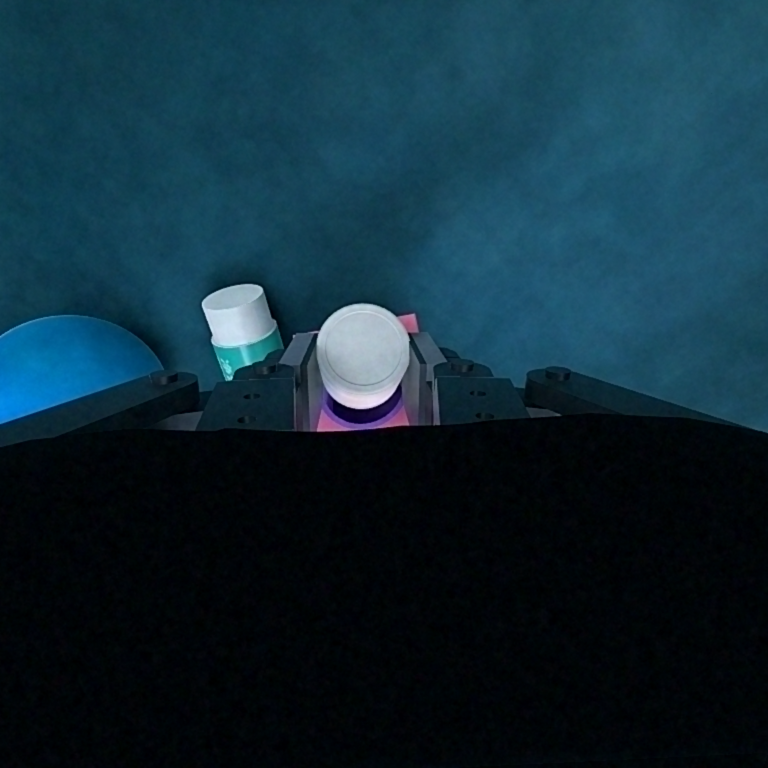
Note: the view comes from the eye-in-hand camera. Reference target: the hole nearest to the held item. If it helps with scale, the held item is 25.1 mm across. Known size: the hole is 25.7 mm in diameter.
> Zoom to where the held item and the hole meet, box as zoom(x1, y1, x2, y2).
zoom(280, 270, 450, 440)
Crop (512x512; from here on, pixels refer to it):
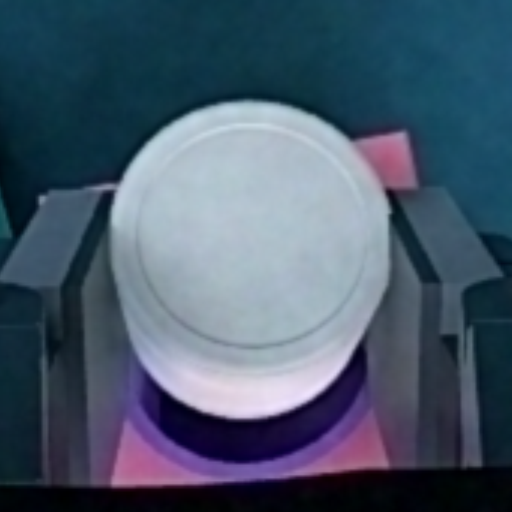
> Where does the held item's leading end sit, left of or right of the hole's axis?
right
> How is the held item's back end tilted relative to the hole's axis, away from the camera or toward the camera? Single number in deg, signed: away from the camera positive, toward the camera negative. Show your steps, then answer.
Leading end at (244, 299)
20 mm back along its center line: (250, 251)
If it were straight, that would be at (211, 202)
The difference has a component of 53.6 px toward the camera
At about 9.38 px/mm, that's 53.6 / 9.38 = 5.7 mm
Its back end leans asin(5.7 / 20) = 17° that way, so its leading end points away from the camera
Answer: -17
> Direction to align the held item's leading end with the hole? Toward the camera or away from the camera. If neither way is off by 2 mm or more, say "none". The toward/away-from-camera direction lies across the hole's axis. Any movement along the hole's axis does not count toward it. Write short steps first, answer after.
Leading end at (244, 299), hole at (249, 349)
Gap along the axis ≈ 4.1 mm
Pushed straight in, it lands at (250, 316)
Its miss has a component of 30.5 px away from the camera
Scale that way ≈ 8.39 px/mm
Offset = 30.5 / 8.39 = 3.6 mm
Answer: toward
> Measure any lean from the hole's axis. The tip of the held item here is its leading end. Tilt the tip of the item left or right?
Right
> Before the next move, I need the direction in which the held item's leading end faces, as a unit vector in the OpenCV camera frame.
[-0.07, 0.19, 0.98]
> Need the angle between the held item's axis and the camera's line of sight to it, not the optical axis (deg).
13°
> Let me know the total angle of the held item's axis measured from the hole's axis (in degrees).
18°
